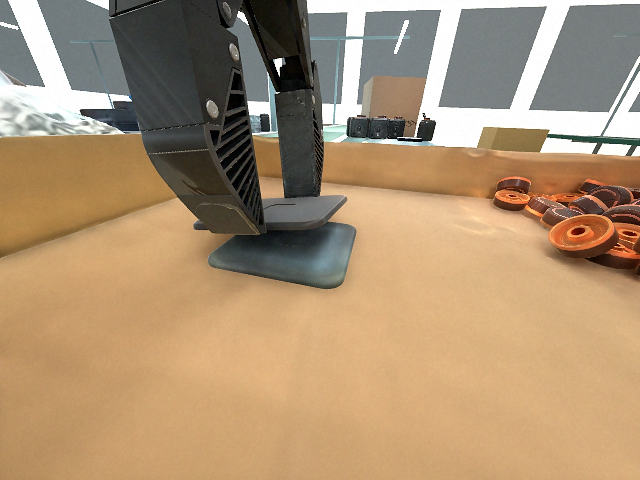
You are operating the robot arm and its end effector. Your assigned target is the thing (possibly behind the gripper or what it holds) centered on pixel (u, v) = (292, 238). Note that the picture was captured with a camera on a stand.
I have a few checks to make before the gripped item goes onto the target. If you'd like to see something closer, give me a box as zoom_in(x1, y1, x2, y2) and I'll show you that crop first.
zoom_in(120, 100, 440, 420)
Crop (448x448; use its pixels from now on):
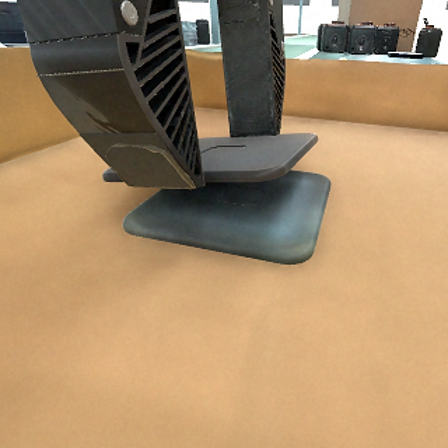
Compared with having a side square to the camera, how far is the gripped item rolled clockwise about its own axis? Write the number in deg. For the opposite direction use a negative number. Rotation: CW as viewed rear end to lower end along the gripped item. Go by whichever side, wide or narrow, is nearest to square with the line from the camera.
28
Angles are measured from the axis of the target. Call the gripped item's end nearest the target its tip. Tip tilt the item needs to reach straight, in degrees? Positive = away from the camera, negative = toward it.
+9°
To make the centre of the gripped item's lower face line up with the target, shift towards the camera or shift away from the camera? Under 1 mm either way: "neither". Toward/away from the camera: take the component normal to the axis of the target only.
Towards
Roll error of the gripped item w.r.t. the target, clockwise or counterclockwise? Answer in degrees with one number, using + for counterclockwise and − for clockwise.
-3
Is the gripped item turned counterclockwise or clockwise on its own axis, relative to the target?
Clockwise
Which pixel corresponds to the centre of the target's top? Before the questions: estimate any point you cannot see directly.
(241, 194)
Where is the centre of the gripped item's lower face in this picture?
(223, 156)
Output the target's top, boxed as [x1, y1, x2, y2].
[110, 156, 333, 261]
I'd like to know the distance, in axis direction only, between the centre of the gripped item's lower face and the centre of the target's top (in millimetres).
14.3 mm
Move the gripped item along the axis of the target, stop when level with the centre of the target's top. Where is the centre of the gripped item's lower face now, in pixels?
(225, 185)
